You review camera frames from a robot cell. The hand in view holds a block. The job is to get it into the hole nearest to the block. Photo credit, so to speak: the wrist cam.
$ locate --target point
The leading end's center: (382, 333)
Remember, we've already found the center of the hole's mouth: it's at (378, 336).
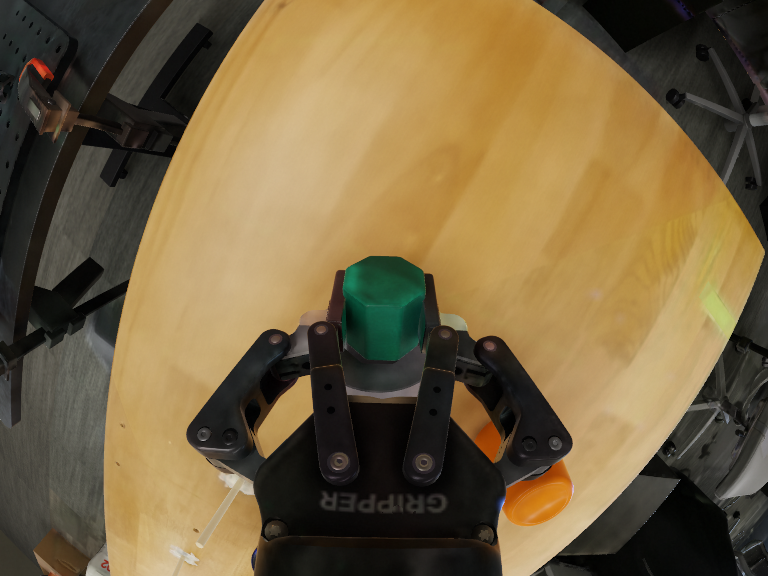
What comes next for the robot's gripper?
Shift the block 2.1 mm left and 1.8 mm to the far side. Then push it straight in.
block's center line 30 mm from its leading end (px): (384, 290)
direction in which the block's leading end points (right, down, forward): [-0.03, 0.77, 0.64]
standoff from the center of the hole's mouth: 4.1 mm
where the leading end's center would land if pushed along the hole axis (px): (382, 338)
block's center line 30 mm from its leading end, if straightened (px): (383, 290)
